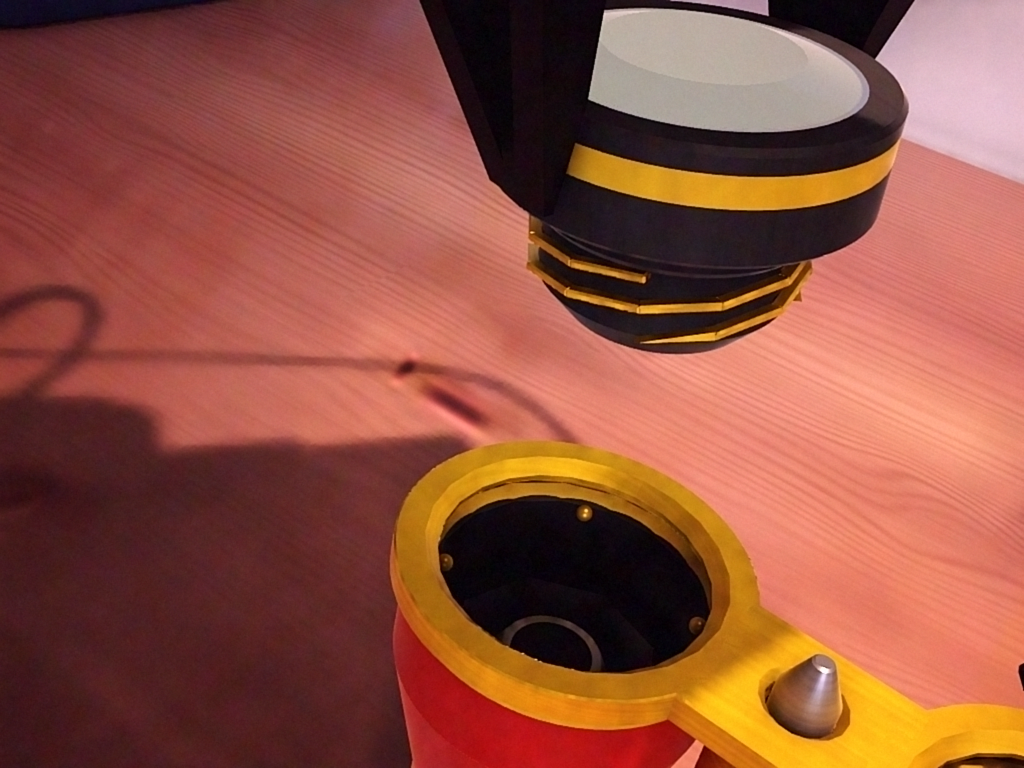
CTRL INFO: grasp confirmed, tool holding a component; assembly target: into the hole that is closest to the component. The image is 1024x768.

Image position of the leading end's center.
(656, 301)
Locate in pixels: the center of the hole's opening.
(579, 554)
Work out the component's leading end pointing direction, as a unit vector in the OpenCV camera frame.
[-0.08, 0.81, 0.58]
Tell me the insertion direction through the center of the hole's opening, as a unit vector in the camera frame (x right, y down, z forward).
[-0.18, 0.82, 0.55]
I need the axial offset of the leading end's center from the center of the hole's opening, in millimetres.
33 mm
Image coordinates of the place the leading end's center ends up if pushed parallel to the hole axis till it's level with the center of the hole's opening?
(604, 480)
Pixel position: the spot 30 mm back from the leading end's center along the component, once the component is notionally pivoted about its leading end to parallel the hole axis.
(714, 102)
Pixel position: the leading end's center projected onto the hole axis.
(633, 365)
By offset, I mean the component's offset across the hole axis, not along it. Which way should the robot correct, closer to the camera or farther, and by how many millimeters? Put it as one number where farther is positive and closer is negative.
-19 mm
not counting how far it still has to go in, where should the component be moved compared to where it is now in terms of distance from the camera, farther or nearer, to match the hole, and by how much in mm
nearer, 19 mm
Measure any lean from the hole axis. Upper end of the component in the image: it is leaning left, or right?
left
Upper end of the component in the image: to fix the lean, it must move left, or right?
right
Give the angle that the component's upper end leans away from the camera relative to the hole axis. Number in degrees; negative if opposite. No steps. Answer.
-3
